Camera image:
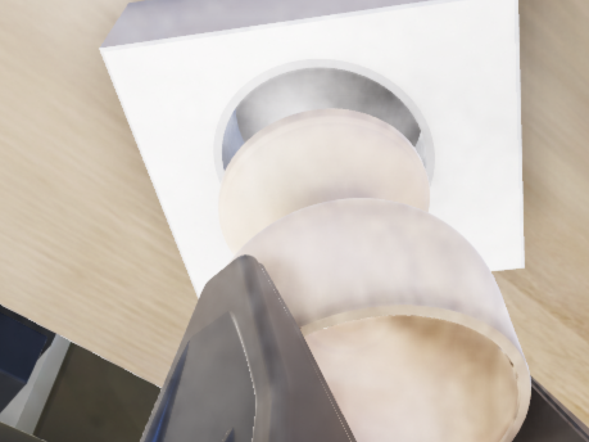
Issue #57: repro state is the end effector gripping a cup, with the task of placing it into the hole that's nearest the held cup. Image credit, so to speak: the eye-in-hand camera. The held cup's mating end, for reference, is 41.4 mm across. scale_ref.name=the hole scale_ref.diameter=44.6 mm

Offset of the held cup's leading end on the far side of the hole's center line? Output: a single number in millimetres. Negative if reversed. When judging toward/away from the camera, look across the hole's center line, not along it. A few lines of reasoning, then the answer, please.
Leading end at (324, 202), hole at (324, 163)
Gap along the axis ≈ 19.1 mm
Pushed straight in, it lands at (329, 151)
Its miss has a component of 12.1 px toward the camera
Scale that way ≈ 4.01 px/mm
Offset = 12.1 / 4.01 = 3.0 mm
Answer: -3.0
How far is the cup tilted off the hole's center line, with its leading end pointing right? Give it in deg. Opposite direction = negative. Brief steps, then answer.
Leading end at (324, 202)
50 mm back along its center line: (367, 389)
If it were straight, that would be at (305, 392)
The difference has a component of 60.9 px right
At about 6.67 px/mm, that's 60.9 / 6.67 = 9.1 mm
Its tail end leans asin(9.1 / 50) = 10° that way, so its leading end points left
Answer: -10
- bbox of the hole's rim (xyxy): [221, 67, 425, 243]
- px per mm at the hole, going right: 4.6
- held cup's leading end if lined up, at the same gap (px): (318, 214)
